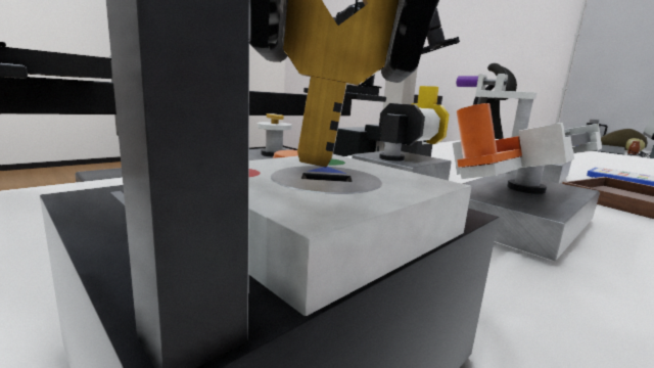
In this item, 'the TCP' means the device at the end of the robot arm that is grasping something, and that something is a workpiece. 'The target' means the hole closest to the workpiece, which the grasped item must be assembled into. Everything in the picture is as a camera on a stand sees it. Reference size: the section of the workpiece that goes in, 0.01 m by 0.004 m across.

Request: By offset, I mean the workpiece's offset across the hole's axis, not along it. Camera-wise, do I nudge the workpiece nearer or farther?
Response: nearer

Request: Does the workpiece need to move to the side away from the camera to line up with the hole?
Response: No

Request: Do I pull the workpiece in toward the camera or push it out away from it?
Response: Pull it in toward the camera, 8.1 mm.

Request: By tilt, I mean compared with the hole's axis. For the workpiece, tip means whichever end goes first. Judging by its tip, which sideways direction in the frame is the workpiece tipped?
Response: Left

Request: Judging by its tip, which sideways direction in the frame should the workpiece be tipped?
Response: Right

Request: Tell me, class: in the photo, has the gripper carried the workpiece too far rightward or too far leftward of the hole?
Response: It has carried it too far leftward.

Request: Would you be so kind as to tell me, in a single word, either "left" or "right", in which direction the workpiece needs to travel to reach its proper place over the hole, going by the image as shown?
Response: right

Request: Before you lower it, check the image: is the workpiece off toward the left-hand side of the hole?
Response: Yes
